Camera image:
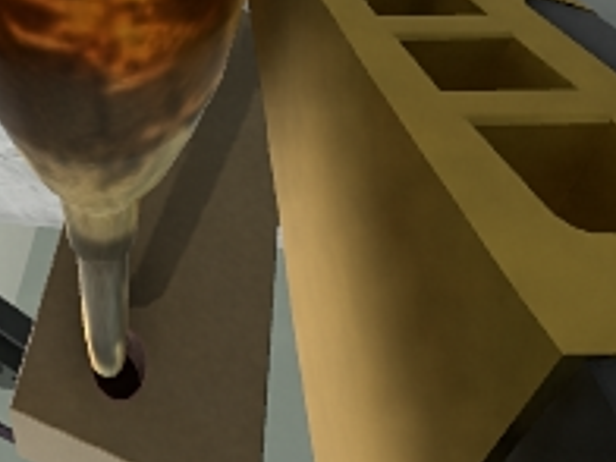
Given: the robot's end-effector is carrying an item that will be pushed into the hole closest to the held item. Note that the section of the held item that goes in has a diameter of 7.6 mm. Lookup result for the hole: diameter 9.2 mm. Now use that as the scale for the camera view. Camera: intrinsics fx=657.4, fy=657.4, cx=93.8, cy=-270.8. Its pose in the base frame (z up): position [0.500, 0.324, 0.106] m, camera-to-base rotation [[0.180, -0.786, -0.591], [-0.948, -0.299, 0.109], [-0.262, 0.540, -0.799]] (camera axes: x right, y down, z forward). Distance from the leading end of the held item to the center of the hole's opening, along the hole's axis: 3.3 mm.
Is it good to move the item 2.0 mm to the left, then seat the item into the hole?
No. That move goes the wrong way. Tilt the item's rear end 4 deg to the right and 18 deg toward the bottom of the picture, pivoting on its leading end. Move the item 2.0 mm to the right. Then push it straight in.
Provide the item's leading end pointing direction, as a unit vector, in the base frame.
[-0.91, -0.30, 0.28]
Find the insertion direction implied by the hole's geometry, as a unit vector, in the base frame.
[-0.99, -0.16, 0.00]
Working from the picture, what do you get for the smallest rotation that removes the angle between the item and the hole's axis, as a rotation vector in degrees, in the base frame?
[3, -16, -9]
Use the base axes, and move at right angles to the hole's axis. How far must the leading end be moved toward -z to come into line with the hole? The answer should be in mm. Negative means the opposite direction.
+0.8
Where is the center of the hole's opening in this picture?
[119, 362]
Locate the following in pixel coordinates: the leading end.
[108, 359]
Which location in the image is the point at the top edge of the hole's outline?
[118, 327]
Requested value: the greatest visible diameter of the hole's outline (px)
73
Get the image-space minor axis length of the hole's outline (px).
53
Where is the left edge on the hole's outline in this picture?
[92, 362]
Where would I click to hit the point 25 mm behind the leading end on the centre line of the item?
[100, 248]
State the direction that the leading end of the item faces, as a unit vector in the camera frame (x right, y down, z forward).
[0.05, 0.96, 0.28]
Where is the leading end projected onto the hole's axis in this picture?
[119, 356]
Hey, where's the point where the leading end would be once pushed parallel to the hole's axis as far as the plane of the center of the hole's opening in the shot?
[107, 364]
